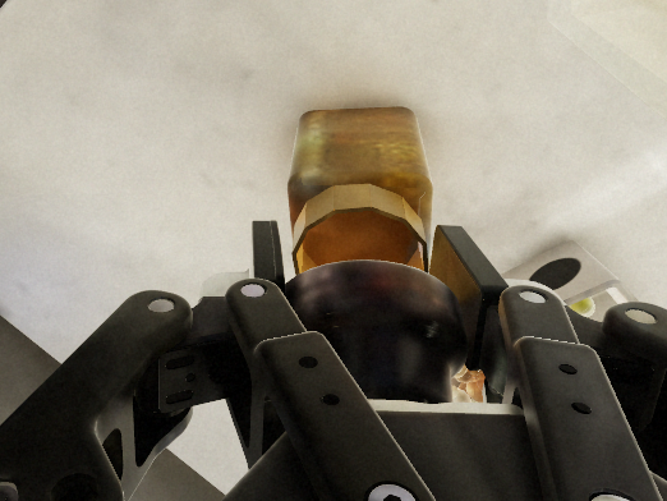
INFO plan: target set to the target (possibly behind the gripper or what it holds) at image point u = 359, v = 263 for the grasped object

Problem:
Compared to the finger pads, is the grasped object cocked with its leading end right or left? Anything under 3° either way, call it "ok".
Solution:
Right
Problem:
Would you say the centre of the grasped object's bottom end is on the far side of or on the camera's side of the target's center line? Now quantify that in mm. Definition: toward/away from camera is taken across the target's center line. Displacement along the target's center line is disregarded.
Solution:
Camera's side, 3.0 mm
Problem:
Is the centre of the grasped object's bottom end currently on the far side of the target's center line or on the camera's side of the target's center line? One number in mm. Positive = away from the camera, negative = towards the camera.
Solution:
-3.0
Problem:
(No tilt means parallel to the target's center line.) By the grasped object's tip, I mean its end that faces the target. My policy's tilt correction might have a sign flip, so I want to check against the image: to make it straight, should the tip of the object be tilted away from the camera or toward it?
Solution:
The tip should be tilted away from the camera.
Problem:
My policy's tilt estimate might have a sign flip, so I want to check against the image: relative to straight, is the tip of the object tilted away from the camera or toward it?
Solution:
The tip is tilted toward the camera.
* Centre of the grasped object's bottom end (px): (362, 307)
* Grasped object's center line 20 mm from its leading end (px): (367, 382)
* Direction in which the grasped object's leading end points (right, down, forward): [0.09, -0.70, 0.71]
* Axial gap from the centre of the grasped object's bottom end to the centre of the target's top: 22.0 mm
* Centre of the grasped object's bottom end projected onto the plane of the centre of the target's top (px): (359, 254)
